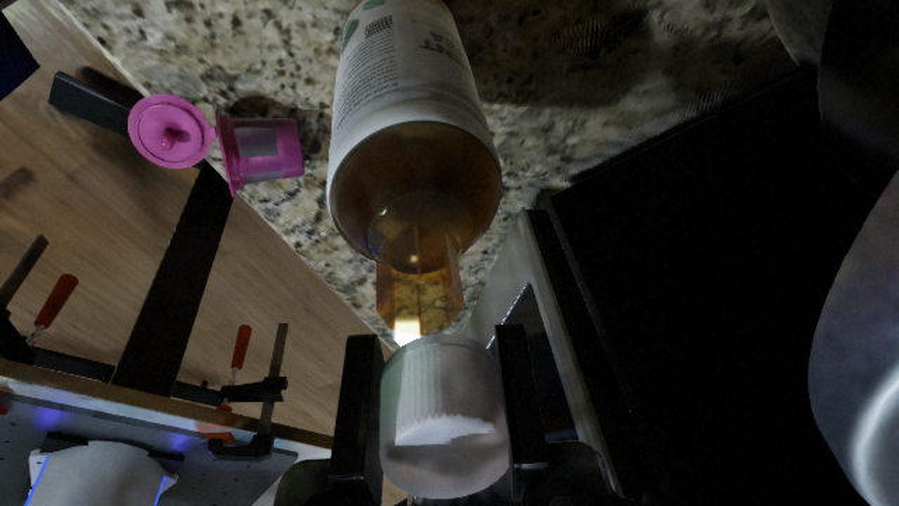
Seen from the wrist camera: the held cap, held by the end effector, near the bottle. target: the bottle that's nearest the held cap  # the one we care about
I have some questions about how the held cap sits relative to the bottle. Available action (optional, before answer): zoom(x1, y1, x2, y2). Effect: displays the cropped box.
zoom(230, 136, 600, 506)
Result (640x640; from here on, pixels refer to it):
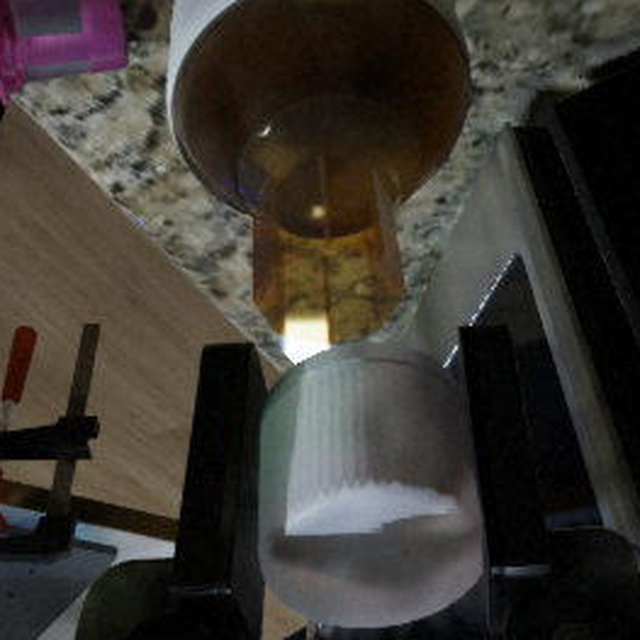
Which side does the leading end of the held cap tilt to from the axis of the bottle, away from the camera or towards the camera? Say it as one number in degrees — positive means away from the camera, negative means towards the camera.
8.3
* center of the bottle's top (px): [330, 297]
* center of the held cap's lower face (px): [363, 417]
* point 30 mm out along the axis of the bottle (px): [344, 454]
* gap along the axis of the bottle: 24.6 mm
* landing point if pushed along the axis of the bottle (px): [349, 292]
